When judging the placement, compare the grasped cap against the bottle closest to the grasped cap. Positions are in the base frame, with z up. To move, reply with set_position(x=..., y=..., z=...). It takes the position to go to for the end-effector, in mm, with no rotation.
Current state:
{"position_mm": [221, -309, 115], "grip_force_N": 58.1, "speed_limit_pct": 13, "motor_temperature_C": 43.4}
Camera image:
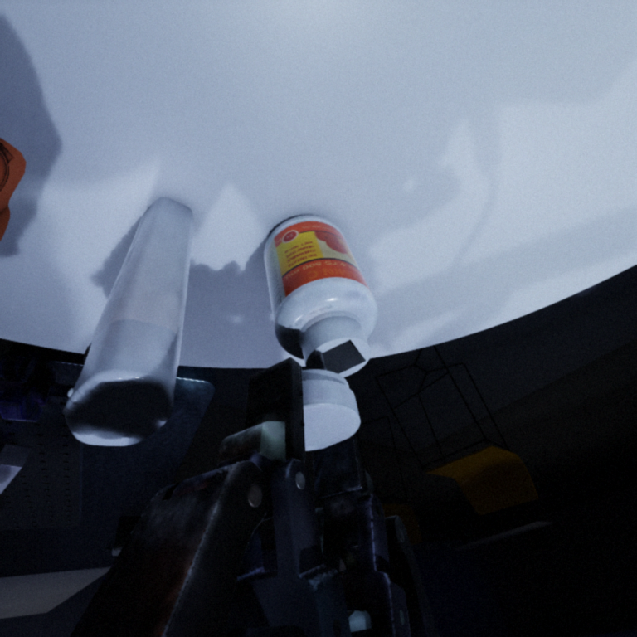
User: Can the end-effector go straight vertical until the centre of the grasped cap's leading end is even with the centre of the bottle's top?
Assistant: set_position(x=221, y=-309, z=100)
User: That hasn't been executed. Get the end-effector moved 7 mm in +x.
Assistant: set_position(x=228, y=-309, z=115)
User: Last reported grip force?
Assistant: 58.1 N
